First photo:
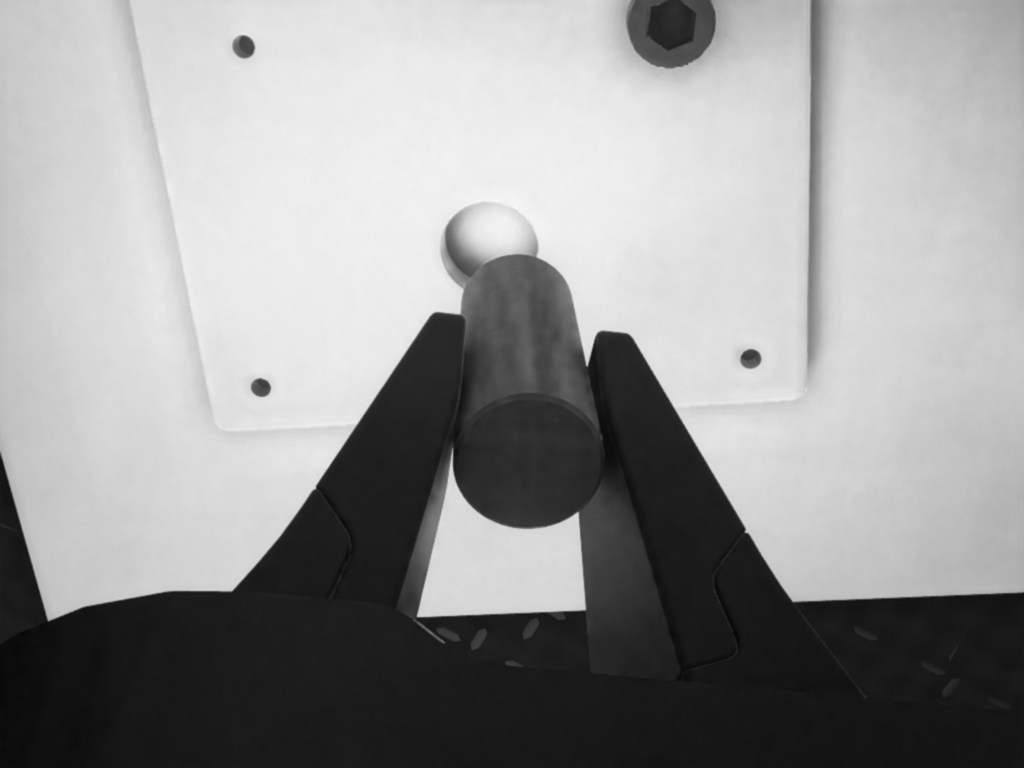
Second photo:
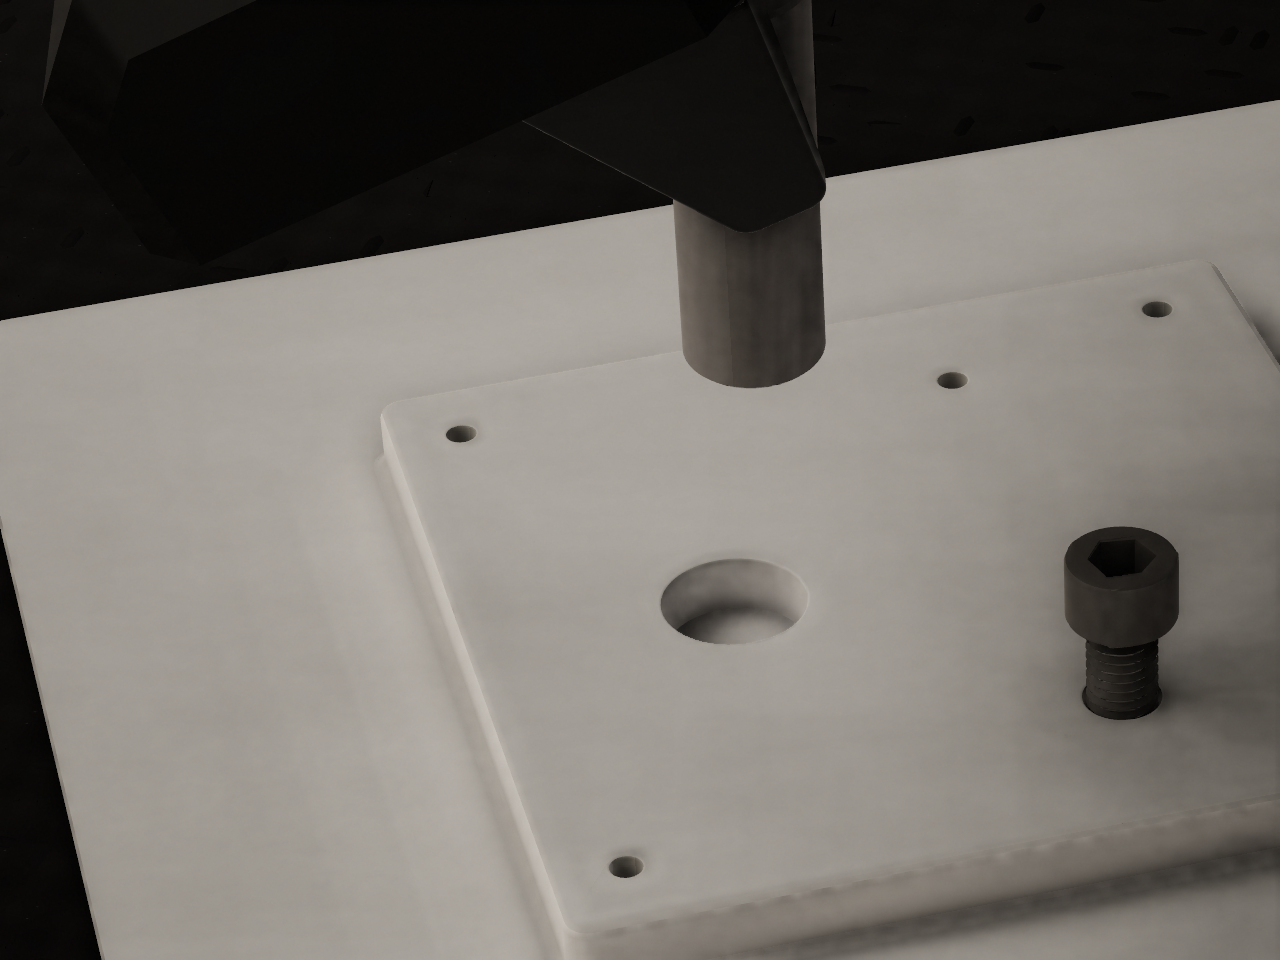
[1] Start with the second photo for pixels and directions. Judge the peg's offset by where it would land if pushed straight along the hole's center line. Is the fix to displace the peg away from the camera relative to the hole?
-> Yes
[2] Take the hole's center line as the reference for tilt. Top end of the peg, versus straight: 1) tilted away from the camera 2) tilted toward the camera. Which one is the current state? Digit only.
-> 2
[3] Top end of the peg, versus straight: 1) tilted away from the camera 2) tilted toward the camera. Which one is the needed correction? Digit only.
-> 1
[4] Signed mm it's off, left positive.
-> -4 mm
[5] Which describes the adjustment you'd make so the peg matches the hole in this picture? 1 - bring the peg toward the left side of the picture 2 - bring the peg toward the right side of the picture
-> 1
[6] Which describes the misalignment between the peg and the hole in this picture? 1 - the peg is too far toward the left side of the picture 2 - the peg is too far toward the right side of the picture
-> 2
